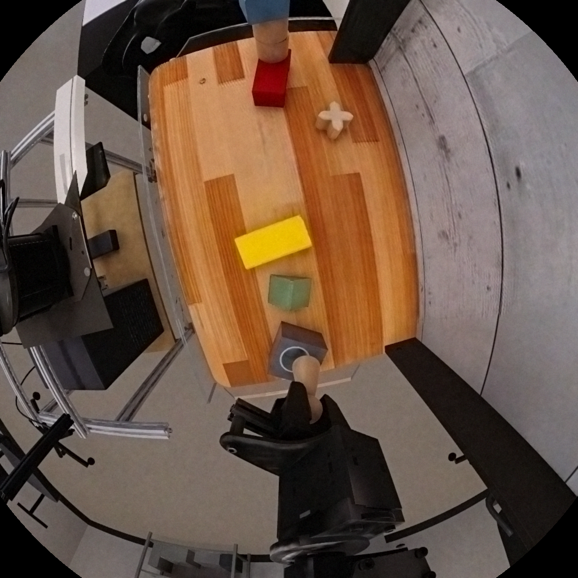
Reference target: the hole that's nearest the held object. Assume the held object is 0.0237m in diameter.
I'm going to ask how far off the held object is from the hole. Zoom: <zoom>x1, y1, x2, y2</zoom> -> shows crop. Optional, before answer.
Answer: <zoom>260, 310, 360, 410</zoom>
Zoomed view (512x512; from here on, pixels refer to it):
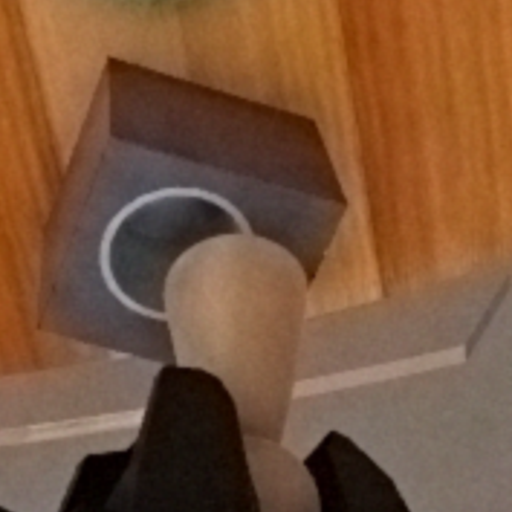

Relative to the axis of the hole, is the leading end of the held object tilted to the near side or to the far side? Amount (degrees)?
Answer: Near side, 3°

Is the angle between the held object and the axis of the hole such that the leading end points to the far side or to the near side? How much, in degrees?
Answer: Near side, 3°

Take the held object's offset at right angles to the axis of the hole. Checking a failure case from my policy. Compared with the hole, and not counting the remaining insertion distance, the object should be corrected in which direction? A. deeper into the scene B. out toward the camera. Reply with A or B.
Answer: A

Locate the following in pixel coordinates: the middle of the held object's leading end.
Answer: (235,292)

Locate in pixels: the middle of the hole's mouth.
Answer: (178,256)

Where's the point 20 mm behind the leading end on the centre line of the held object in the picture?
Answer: (238,368)

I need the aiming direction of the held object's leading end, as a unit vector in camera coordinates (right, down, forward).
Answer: [0.04, -0.30, 0.95]

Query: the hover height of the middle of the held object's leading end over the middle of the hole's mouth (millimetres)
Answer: 18 mm

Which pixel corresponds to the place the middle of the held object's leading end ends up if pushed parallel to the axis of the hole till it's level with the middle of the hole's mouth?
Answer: (225,239)
